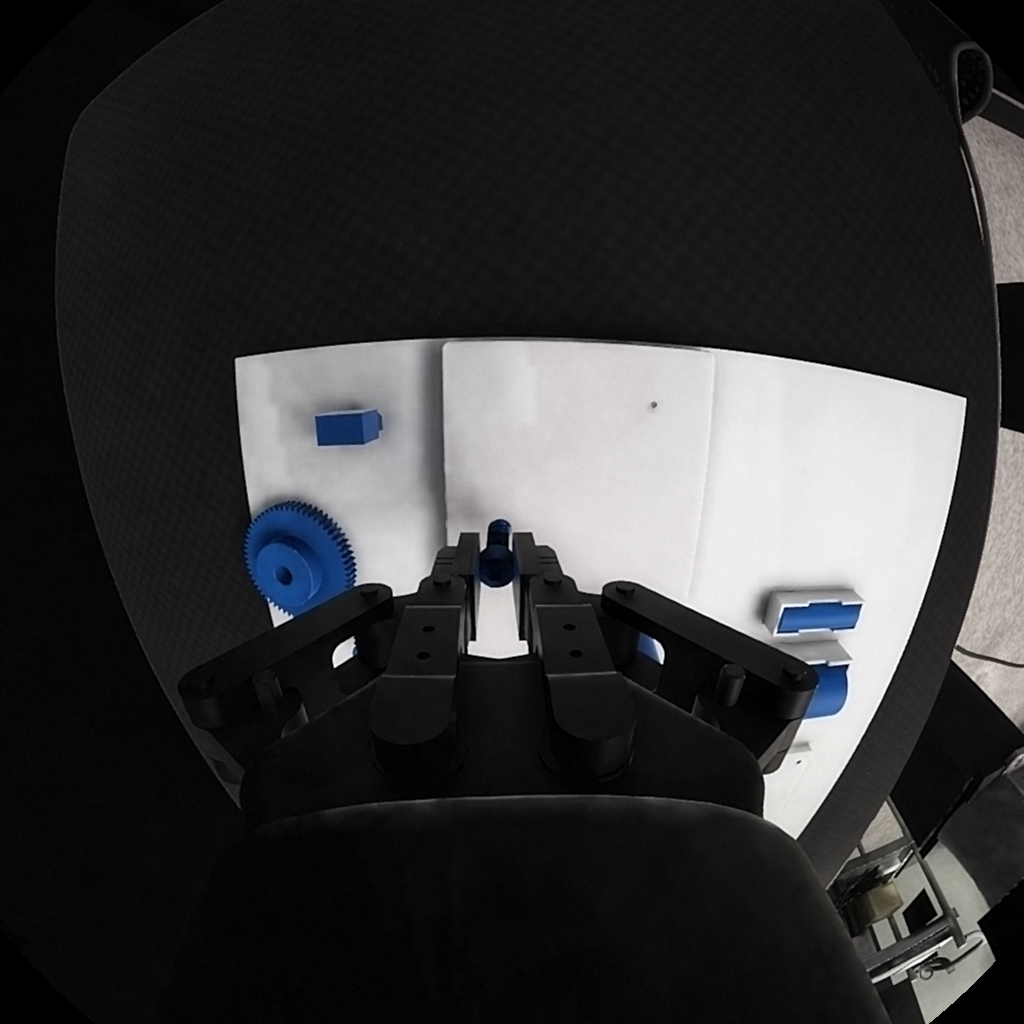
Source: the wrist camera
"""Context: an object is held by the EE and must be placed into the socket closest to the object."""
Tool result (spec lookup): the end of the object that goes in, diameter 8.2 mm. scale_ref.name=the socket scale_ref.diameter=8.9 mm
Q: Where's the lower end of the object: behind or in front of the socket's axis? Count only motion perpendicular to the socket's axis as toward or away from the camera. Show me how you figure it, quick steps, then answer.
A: Leading end at [498, 528], socket at [500, 529]
Gap along the axis ≈ 11.0 mm
Pushed straight in, it lands at [501, 519]
Its miss has a component of 10.2 px toward the viewer
Scale that way ≈ 2.3 px/mm
Offset = 10.2 / 2.3 = 4.4 mm
Answer: In front
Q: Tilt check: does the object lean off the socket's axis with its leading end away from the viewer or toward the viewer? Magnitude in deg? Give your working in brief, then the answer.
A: If it were straight, the object would be seen about 21° from end-on
It's seen about 32° from end-on
Its tail end leans 32 - 21 = 11° away from the viewer, so its leading end points toward the viewer
Answer: Toward, 11°
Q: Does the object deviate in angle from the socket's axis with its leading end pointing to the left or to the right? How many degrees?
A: Left, 9°
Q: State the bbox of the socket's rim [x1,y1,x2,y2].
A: [489, 518, 511, 539]
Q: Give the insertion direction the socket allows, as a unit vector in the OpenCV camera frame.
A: [0.10, -0.31, 0.95]
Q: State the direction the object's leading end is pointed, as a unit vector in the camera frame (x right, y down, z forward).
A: [0.01, -0.50, 0.86]
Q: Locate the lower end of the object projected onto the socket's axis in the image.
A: [497, 539]
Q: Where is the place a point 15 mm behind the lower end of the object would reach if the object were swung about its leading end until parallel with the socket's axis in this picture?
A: [493, 542]
